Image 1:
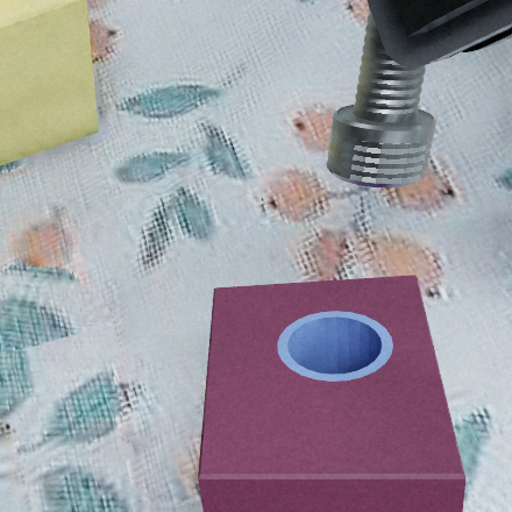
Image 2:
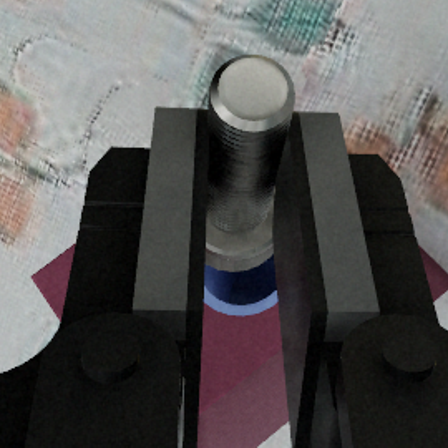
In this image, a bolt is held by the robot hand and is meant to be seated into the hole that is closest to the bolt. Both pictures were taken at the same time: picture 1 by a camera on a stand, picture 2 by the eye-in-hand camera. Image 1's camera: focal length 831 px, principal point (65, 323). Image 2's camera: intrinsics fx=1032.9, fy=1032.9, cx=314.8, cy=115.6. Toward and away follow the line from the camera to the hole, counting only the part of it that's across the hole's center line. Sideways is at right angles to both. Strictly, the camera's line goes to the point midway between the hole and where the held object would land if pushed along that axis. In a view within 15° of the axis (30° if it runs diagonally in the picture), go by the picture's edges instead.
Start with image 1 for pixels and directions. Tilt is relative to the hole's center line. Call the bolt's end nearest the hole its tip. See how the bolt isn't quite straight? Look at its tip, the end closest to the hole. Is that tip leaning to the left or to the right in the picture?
Left
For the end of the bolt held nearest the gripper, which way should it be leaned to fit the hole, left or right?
left
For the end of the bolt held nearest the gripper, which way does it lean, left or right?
right
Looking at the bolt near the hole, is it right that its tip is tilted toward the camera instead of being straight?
Yes
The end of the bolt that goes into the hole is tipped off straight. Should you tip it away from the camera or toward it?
away
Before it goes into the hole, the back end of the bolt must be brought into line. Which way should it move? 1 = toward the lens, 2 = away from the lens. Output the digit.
1
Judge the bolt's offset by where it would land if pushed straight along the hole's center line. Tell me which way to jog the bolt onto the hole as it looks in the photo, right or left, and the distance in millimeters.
Left, 7.3 millimeters
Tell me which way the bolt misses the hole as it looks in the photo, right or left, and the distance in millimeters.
Right, 7.3 millimeters
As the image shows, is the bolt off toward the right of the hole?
Yes
